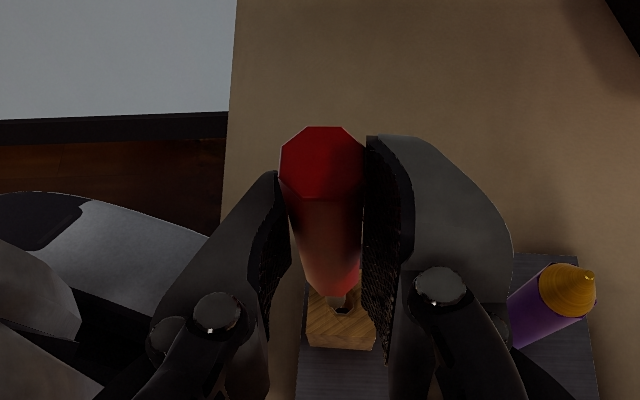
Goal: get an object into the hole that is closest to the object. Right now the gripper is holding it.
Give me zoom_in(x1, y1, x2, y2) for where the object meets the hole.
zoom_in(290, 260, 390, 360)
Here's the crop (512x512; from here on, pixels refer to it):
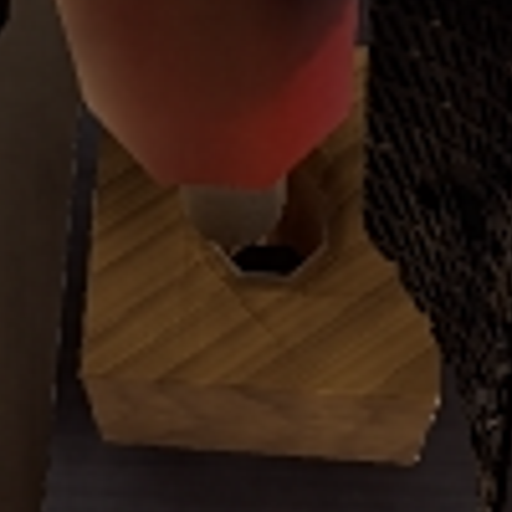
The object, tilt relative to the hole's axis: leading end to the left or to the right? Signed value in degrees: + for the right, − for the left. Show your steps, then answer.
Leading end at [233, 198]
50 mm back along its center line: [215, 16]
If it were straight, that would be at [228, 8]
The difference has a component of 12.4 px to the left
At about 15.28 px/mm, that's 12.4 / 15.28 = 0.8 mm
Its upper end leans asin(0.8 / 50) = 1° that way, so its leading end points to the right
Answer: +1
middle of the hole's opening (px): [268, 209]
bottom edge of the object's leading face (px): [234, 249]
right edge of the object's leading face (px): [284, 197]
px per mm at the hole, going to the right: 11.7
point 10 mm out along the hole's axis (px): [269, 179]
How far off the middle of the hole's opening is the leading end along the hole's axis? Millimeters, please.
Can't tell exactly when looking along the axis: roughly 0 to 10 mm. A look from the side would help.
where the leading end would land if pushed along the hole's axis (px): [234, 215]
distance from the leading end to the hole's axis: 3.0 mm
